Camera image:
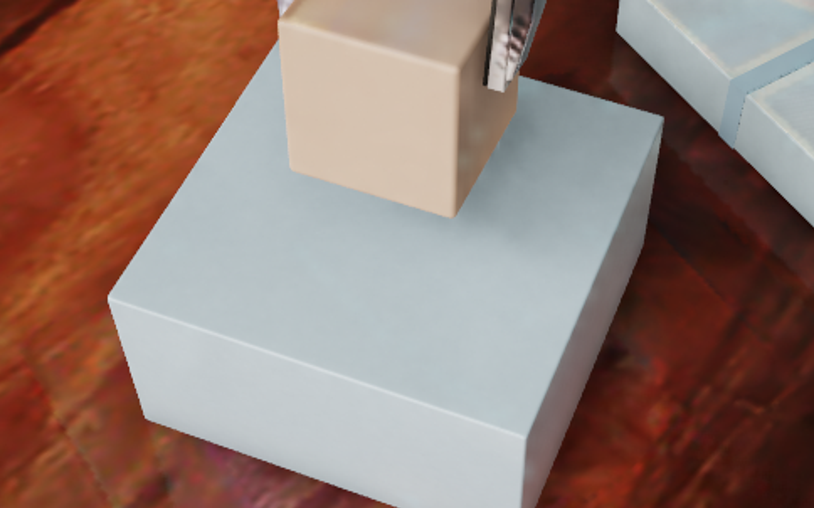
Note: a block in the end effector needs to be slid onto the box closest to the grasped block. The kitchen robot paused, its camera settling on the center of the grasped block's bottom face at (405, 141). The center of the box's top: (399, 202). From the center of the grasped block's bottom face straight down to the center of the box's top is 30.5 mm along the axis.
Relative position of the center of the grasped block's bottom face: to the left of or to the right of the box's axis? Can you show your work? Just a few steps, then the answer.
Lower end at (405, 141), box at (399, 202)
Gap along the axis ≈ 30.5 mm
Pushed straight on, it lands at (408, 202)
Its miss has a component of 8.9 px right
Scale that way ≈ 2.95 px/mm
Offset = 8.9 / 2.95 = 3.0 mm
Answer: right

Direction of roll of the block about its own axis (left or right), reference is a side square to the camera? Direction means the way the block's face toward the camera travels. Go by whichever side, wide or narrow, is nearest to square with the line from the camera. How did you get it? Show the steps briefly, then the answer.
Across its lower end, its midline runs from (326, 118) to (487, 164)
Square to the camera, that would run from (318, 141) to (493, 141)
So it's rolled about 23° left
Answer: left

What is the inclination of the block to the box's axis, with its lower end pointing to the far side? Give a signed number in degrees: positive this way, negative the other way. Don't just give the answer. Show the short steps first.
Lower end at (405, 141)
50 mm back along its center line: (405, 14)
If it were straight, that would be at (401, 25)
The difference has a component of 11.6 px to the far side
At about 2.35 px/mm, that's 11.6 / 2.35 = 4.9 mm
Its rear end leans asin(4.9 / 50) = 6° that way, so its lower end points to the near side
Answer: -6

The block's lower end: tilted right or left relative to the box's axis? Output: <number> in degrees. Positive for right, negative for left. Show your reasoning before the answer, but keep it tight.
Lower end at (405, 141)
50 mm back along its center line: (405, 14)
If it were straight, that would be at (401, 25)
The difference has a component of 4.2 px right
At about 3.38 px/mm, that's 4.2 / 3.38 = 1.2 mm
Its rear end leans asin(1.2 / 50) = 1° that way, so its lower end points left
Answer: -1
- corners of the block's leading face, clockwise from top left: (361, 67), (517, 111), (454, 222), (288, 172)
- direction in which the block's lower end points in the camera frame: [-0.04, 0.65, 0.76]
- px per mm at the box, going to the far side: 2.3
